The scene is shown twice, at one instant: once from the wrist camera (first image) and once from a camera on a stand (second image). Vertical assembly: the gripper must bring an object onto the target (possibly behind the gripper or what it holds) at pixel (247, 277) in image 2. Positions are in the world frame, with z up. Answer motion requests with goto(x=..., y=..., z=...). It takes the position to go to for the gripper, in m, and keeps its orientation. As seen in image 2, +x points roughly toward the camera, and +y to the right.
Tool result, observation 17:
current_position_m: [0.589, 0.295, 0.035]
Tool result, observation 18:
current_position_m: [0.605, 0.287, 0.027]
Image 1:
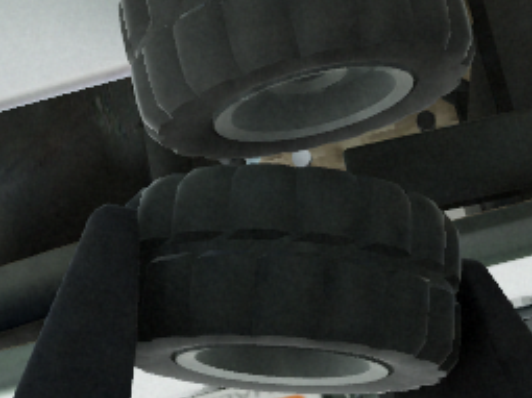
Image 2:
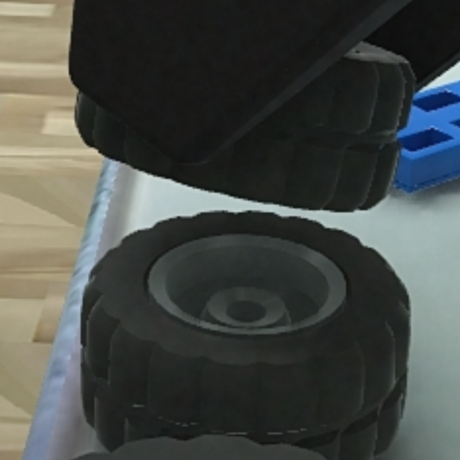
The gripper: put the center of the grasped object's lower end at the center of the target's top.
goto(x=0.610, y=0.289, z=0.019)
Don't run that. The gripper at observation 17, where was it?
[0.589, 0.295, 0.035]
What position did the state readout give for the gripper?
[0.605, 0.287, 0.027]
